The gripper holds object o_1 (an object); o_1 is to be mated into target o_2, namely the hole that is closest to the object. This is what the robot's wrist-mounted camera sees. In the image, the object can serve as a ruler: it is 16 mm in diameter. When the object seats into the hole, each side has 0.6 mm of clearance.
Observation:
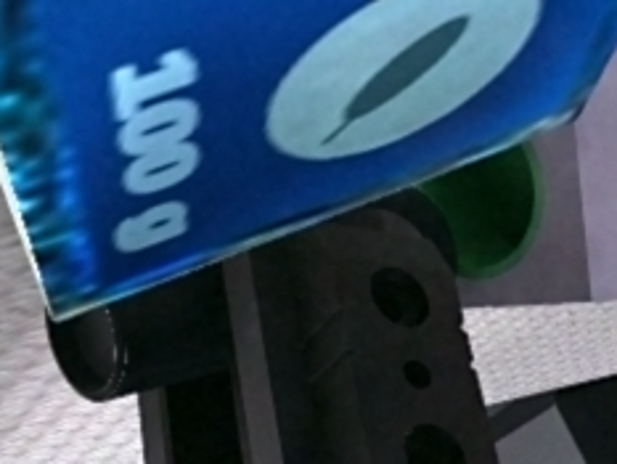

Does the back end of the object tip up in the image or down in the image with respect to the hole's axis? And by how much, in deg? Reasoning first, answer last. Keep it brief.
Leading end at (409, 251)
30 mm back along its center line: (199, 303)
If it were straight, that would be at (210, 277)
The difference has a component of 25.1 px down in the image
At about 9.92 px/mm, that's 25.1 / 9.92 = 2.5 mm
Its back end leans asin(2.5 / 30) = 5° that way, so its leading end points up in the image
Final answer: down, 5 deg

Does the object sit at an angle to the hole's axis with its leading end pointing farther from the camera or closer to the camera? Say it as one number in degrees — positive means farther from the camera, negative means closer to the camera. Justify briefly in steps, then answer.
If it were straight, the object would be seen about 42° from end-on
It's seen about 47° from end-on
Its back end leans 47 - 42 = 5° farther from the camera, so its leading end points closer to the camera
Final answer: -5

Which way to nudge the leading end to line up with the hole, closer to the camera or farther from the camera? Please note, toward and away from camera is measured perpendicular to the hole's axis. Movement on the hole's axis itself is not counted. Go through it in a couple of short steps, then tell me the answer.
Leading end at (409, 251), hole at (472, 192)
Gap along the axis ≈ 3.7 mm
Pushed straight in, it lands at (429, 249)
Its miss has a component of 48.4 px farther from the camera
Scale that way ≈ 6.69 px/mm
Offset = 48.4 / 6.69 = 7.2 mm
Final answer: closer

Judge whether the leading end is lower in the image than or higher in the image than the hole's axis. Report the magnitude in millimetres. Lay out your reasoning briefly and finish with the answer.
Leading end at (409, 251), hole at (472, 192)
Gap along the axis ≈ 3.7 mm
Pushed straight in, it lands at (429, 249)
Its miss has a component of 51.6 px down in the image
Scale that way ≈ 8.71 px/mm
Offset = 51.6 / 8.71 = 5.9 mm
Final answer: lower, 5.9 mm
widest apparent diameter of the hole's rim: 153 px
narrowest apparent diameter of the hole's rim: 119 px
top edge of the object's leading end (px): (397, 183)
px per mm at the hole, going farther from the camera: 6.9
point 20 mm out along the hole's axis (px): (350, 203)
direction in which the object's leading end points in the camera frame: [0.75, -0.20, 0.63]
